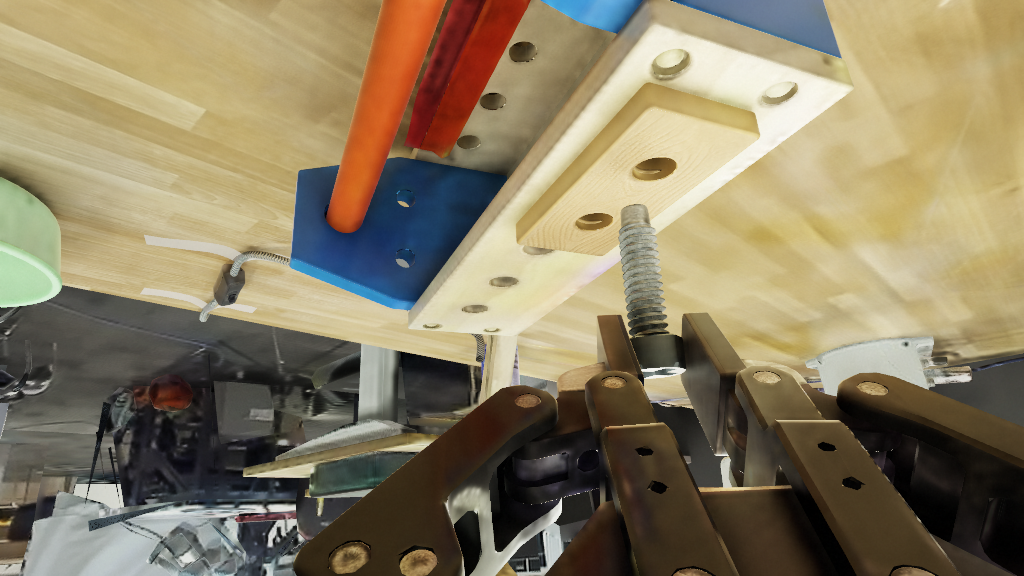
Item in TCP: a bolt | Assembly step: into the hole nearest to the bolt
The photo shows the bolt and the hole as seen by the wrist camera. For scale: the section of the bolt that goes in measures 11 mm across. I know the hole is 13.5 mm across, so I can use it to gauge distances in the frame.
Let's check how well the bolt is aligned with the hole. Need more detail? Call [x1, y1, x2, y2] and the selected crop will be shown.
[550, 100, 790, 340]
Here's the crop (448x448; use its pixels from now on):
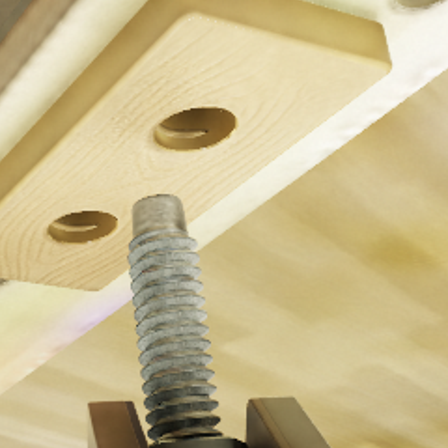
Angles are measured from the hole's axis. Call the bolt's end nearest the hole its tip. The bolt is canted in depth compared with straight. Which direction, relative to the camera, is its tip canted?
Toward the camera
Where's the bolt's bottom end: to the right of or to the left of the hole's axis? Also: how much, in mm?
Left, 8.0 mm
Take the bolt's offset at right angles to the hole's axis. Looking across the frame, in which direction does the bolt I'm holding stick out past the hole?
To the left.
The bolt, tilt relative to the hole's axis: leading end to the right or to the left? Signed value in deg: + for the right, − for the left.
1
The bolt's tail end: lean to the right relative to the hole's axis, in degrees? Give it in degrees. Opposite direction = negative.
-1
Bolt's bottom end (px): (156, 203)
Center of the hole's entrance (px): (195, 130)
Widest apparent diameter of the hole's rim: 84 px
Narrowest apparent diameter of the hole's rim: 42 px
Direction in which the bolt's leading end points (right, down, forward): [-0.05, -0.95, 0.31]
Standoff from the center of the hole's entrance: 12.4 mm
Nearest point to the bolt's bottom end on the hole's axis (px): (205, 195)
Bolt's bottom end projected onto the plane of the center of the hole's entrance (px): (146, 138)
